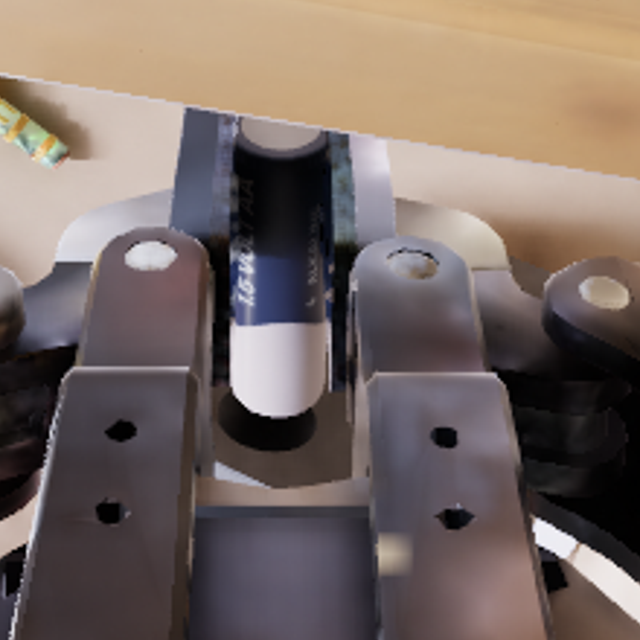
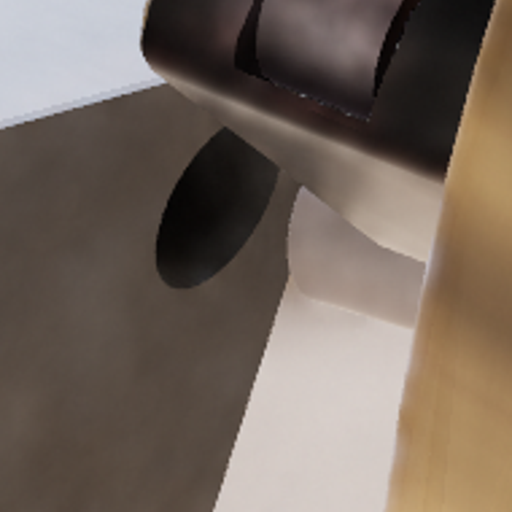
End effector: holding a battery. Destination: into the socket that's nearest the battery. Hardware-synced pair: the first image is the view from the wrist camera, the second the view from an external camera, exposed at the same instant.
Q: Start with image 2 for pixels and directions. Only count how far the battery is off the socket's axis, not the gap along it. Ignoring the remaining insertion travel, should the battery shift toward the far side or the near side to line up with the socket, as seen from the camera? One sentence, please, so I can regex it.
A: It should shift toward the far side.
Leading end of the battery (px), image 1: (278, 388)
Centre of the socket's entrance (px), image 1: (266, 417)
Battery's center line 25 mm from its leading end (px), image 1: (279, 269)
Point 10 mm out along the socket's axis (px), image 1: (275, 369)
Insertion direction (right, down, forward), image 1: [-0.14, 0.83, 0.53]
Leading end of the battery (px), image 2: (319, 212)
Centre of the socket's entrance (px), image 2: (218, 201)
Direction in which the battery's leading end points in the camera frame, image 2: [-0.83, -0.26, 0.50]
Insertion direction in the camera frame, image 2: [-0.76, -0.45, 0.46]
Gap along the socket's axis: 11.2 mm
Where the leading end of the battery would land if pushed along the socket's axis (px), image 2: (215, 151)
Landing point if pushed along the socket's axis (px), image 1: (267, 443)
